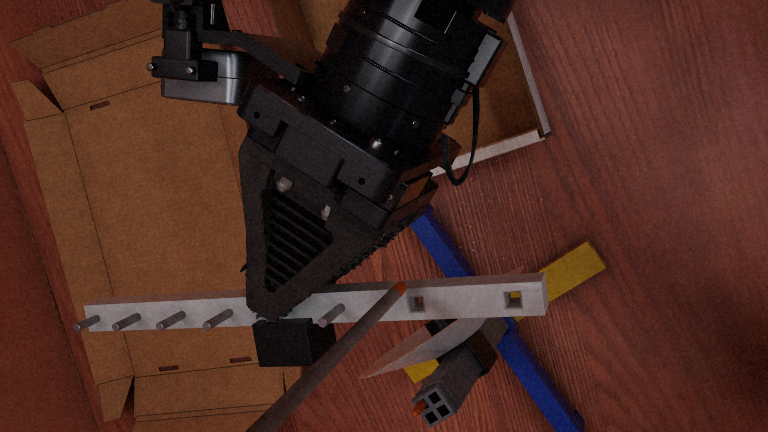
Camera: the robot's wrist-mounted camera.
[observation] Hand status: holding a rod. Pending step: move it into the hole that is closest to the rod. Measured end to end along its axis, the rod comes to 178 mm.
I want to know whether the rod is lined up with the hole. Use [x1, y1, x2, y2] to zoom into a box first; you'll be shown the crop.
[350, 240, 450, 340]
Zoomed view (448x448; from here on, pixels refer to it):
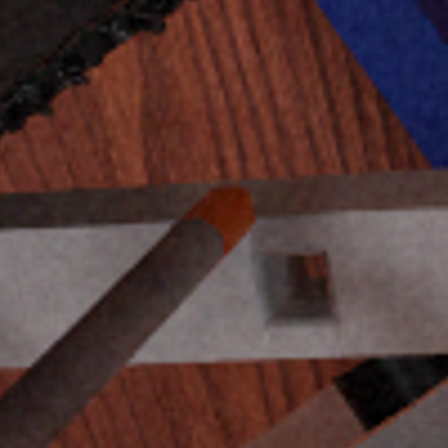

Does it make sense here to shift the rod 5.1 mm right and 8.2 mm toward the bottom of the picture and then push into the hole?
Yes. It's already straight, so go ahead.

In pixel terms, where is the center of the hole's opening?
[295, 288]

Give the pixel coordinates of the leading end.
[239, 200]

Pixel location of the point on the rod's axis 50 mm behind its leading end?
[61, 384]

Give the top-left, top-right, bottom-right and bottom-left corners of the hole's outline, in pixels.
[257, 257], [323, 253], [332, 319], [267, 323]

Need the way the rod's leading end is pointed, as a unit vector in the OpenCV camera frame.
[0.30, -0.19, 0.93]

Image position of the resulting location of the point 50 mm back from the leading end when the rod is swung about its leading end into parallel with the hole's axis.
[50, 367]

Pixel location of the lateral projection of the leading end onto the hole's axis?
[292, 291]

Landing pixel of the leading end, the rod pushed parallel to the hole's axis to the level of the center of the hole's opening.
[242, 198]
